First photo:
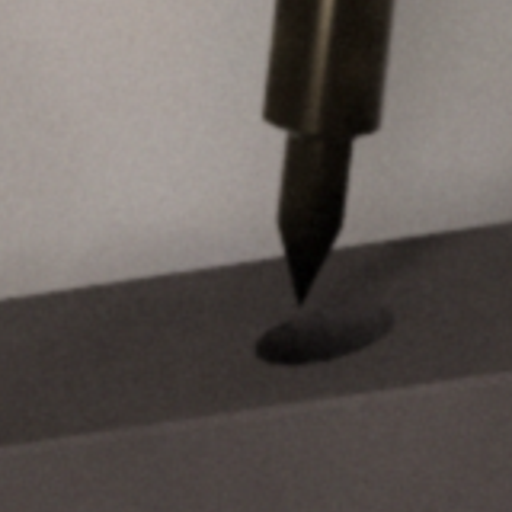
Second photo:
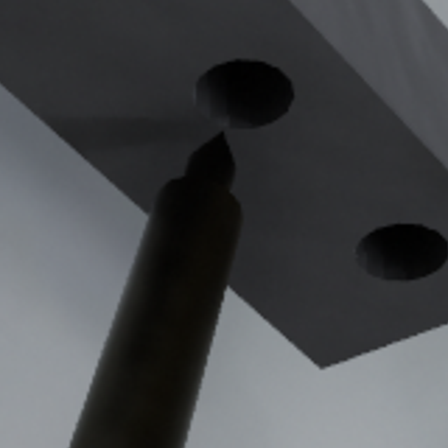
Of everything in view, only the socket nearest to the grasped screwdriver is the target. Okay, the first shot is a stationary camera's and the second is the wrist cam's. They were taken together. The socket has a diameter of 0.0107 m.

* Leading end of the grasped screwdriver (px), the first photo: [299, 309]
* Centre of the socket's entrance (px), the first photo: [326, 333]
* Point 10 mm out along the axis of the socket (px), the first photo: [301, 203]
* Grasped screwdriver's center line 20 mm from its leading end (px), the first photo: [329, 57]
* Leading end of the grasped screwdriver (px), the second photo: [223, 130]
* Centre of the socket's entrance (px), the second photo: [243, 95]
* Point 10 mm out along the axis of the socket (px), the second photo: [246, 166]
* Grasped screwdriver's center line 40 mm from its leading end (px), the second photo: [145, 385]
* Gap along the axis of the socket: 0 mm
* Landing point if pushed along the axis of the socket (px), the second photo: [222, 127]
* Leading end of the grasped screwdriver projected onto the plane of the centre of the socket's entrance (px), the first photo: [300, 314]
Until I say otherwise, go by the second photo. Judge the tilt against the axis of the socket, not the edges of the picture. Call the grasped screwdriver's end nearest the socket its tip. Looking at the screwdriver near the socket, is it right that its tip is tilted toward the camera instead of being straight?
No
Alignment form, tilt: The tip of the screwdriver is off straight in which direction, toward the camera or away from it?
The tip is off straight by 13° away from the camera.
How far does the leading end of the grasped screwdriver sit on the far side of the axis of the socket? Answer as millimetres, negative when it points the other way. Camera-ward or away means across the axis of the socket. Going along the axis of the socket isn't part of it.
5
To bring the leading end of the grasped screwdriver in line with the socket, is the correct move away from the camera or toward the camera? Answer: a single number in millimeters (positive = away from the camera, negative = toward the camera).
-5
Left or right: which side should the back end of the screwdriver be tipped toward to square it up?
Right
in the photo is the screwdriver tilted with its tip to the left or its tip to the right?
right
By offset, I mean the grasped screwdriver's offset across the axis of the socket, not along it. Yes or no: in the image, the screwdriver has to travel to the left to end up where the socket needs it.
No
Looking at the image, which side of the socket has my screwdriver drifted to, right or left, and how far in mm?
Left, 2 mm
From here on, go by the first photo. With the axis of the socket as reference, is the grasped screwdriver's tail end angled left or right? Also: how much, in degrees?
Right, 17°
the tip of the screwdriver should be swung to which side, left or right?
right
